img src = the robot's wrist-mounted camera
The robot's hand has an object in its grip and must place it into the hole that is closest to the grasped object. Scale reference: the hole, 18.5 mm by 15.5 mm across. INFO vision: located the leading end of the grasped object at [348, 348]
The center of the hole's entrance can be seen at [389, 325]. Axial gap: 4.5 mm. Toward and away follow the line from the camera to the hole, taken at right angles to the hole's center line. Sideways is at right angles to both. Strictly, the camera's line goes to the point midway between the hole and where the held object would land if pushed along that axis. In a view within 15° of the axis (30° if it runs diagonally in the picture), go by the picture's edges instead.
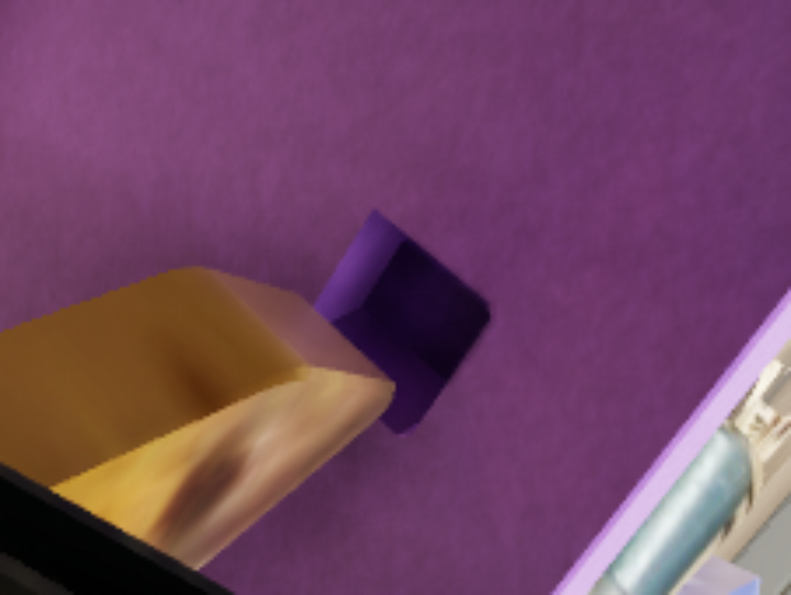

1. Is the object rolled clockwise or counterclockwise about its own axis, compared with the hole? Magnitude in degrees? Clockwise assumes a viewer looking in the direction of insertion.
counterclockwise, 1.3°
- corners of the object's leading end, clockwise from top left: [306, 290], [406, 382], [391, 408], [292, 315]
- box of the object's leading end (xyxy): [292, 290, 406, 408]
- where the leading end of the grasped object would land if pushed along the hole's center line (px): [371, 336]
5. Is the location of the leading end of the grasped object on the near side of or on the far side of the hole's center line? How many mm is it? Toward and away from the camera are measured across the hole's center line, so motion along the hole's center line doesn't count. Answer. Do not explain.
far side, 3 mm
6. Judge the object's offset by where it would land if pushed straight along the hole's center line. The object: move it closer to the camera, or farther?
Closer
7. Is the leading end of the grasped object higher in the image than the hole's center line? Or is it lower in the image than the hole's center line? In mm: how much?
0 mm
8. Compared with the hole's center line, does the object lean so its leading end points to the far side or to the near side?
near side
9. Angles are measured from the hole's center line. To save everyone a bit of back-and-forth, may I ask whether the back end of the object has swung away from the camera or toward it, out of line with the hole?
Away
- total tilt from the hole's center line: 5.4°
